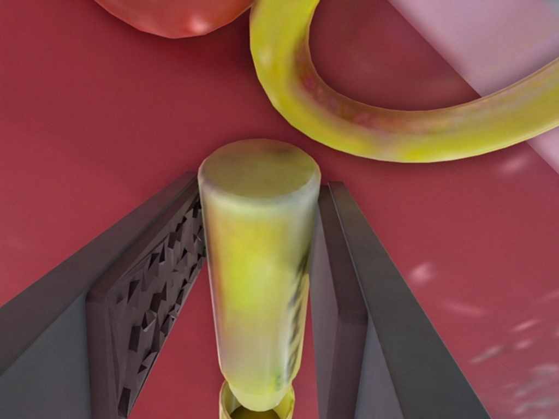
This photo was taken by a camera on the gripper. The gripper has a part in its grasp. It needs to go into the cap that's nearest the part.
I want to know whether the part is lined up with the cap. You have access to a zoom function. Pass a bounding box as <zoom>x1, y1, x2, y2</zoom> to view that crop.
<zoom>110, 129, 400, 419</zoom>
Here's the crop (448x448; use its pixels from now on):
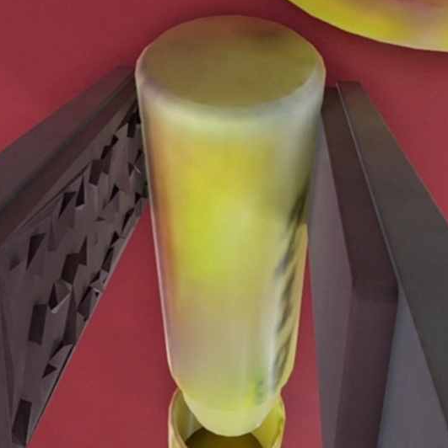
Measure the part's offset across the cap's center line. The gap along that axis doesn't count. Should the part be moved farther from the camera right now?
No
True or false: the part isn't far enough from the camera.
False
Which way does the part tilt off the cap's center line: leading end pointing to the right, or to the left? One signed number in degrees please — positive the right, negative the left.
3
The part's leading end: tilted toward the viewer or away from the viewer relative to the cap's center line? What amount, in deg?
1 deg away
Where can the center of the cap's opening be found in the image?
(227, 413)
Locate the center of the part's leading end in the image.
(231, 394)
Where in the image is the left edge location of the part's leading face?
(190, 391)
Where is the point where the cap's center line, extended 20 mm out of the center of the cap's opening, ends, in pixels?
(232, 357)
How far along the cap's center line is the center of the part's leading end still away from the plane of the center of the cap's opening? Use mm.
3.3 mm
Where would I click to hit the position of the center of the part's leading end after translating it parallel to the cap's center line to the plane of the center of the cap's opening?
(231, 403)
